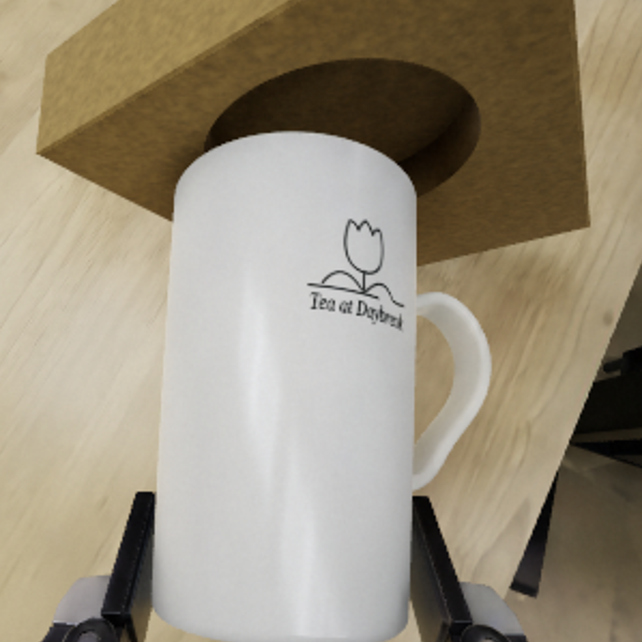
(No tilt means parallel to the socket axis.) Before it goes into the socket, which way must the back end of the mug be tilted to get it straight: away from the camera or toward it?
The back end must be tilted 5° away from the camera.

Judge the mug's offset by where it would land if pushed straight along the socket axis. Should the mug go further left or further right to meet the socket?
right

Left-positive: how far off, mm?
16 mm

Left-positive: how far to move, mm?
-16 mm

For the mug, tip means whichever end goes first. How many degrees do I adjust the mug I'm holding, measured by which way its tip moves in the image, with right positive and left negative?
-4°

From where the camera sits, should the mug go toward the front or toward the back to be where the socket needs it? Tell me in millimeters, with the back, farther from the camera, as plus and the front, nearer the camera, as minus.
-16 mm

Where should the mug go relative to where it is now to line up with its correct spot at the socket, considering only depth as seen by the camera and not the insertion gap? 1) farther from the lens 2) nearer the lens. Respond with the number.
2

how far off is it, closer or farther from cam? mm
farther, 16 mm
